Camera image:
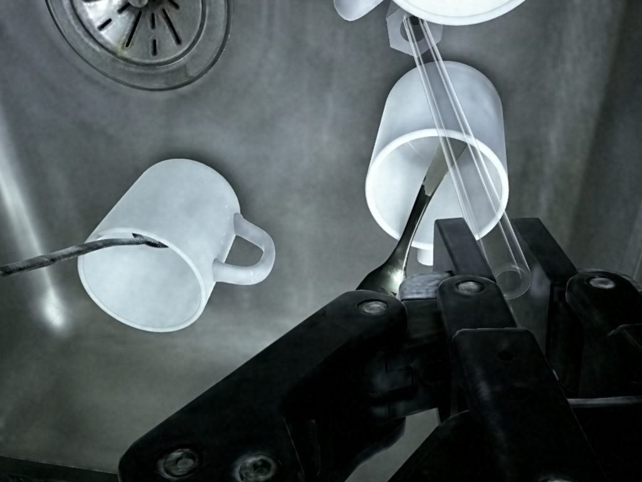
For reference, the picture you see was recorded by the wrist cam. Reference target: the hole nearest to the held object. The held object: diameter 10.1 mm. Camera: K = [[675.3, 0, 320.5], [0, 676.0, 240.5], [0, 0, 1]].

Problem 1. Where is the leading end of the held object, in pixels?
[413, 19]
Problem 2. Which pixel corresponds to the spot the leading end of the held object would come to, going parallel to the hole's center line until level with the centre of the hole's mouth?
[413, 19]
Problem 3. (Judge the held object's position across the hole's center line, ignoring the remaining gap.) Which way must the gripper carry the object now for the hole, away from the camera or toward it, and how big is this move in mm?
Away from the camera, 4.9 mm.
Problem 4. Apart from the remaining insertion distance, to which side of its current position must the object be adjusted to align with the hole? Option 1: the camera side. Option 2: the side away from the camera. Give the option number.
2
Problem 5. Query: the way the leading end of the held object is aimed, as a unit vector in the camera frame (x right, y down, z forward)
[0.02, -0.55, 0.84]
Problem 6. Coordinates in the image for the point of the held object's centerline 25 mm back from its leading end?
[419, 35]
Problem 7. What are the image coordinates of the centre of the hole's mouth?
[413, 29]
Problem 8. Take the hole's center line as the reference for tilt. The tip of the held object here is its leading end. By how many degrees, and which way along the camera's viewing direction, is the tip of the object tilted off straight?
5° away from the camera
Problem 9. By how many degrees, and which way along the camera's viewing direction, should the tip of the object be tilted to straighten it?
5° toward the camera
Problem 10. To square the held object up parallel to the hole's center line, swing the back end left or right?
left
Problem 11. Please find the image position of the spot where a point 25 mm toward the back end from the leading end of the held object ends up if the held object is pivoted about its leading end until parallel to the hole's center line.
[409, 38]
